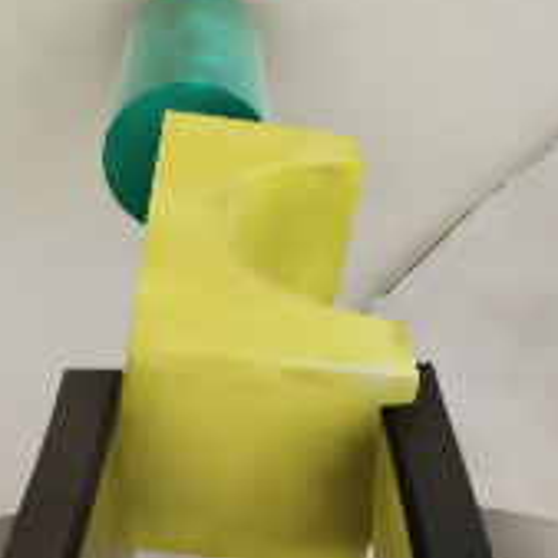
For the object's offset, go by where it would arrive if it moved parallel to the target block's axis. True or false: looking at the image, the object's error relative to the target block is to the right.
True
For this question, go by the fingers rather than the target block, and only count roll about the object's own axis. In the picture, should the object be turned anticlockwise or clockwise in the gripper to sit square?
anticlockwise
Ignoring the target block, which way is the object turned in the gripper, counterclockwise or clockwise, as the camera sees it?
It's turned clockwise in the gripper.
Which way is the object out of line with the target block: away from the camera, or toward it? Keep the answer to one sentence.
It is out of line away from the camera.
